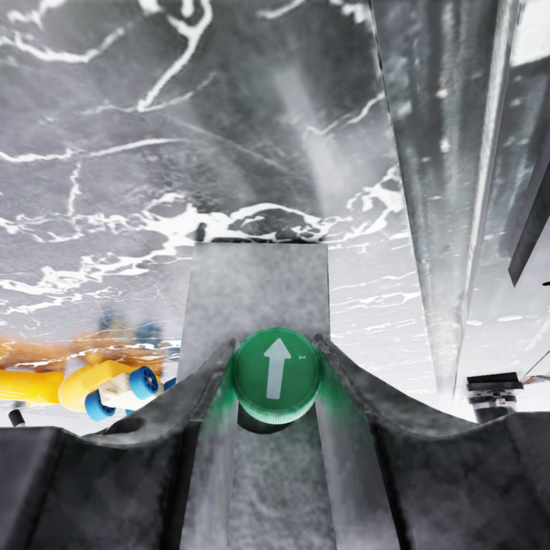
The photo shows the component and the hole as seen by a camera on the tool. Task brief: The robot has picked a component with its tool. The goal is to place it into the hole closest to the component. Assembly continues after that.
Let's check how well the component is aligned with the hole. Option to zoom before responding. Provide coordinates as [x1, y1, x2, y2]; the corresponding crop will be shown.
[200, 280, 390, 470]
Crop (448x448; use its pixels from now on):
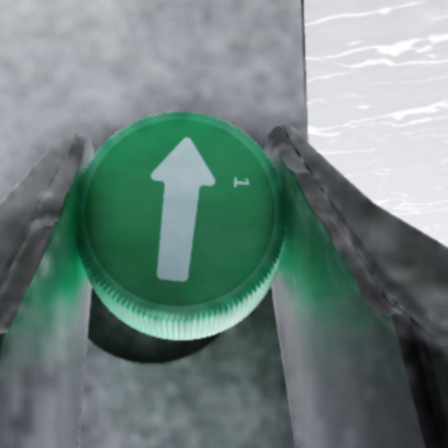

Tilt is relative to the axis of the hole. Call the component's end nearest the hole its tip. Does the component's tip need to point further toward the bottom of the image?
No

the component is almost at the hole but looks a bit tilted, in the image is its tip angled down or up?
its tip is angled down.
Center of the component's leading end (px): (181, 234)
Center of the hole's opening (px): (152, 258)
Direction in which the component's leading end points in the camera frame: [0.02, 0.51, 0.86]
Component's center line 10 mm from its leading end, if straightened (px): (180, 220)
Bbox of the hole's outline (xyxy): [55, 163, 249, 363]
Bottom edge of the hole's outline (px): (151, 363)
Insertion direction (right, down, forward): [0.02, 0.43, 0.90]
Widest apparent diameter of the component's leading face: 202 px
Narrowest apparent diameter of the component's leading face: 200 px

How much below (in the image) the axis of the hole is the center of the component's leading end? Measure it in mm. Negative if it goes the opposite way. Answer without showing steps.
-0.5

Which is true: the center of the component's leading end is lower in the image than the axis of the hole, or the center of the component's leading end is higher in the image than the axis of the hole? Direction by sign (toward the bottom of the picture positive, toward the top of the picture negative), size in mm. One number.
-0.5
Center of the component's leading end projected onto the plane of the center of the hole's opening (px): (182, 255)
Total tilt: 5°
